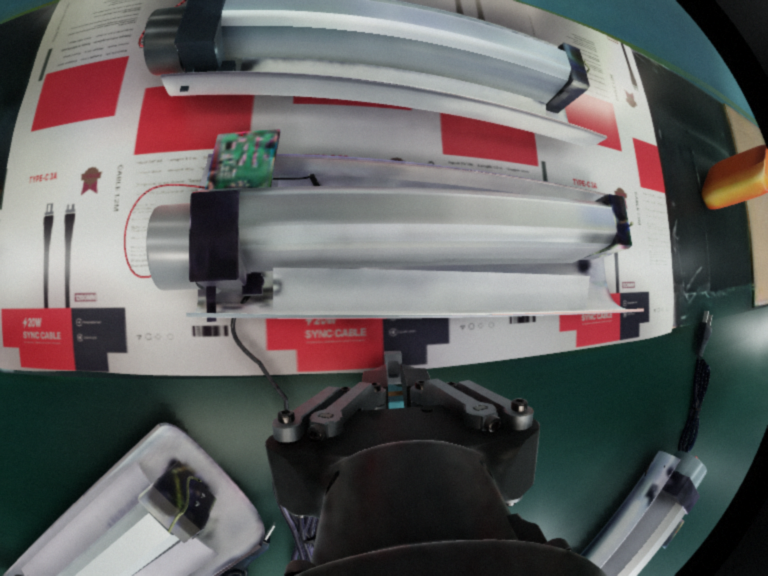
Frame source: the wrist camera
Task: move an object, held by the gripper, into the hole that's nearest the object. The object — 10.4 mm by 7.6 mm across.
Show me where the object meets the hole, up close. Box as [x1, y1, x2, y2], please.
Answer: [340, 340, 440, 440]
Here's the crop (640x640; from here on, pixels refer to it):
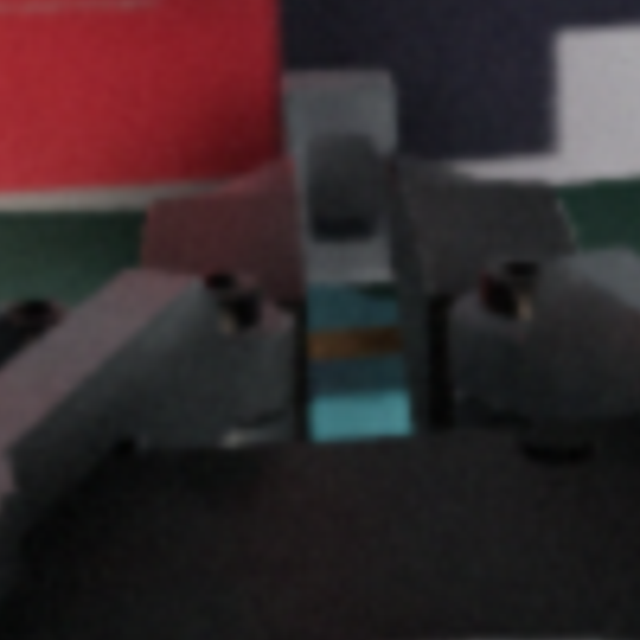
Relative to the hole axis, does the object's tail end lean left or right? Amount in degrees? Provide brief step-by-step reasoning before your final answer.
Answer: Leading end at (342, 273)
10 mm back along its center line: (339, 175)
If it were straight, that would be at (339, 173)
The difference has a component of 0.4 px left
At about 10.37 px/mm, that's 0.4 / 10.37 = 0.0 mm
Its tail end leans asin(0.0 / 10) = 0° that way
Answer: 0°
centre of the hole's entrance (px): (344, 343)
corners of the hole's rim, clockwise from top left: (277, 335), (395, 327), (414, 350), (292, 360)
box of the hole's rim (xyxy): [277, 327, 414, 360]
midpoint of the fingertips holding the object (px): (338, 179)
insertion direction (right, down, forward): [0.03, 1.00, -0.01]
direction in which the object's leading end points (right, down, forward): [0.03, 1.00, 0.07]
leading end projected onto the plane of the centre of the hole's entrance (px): (344, 348)
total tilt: 4°
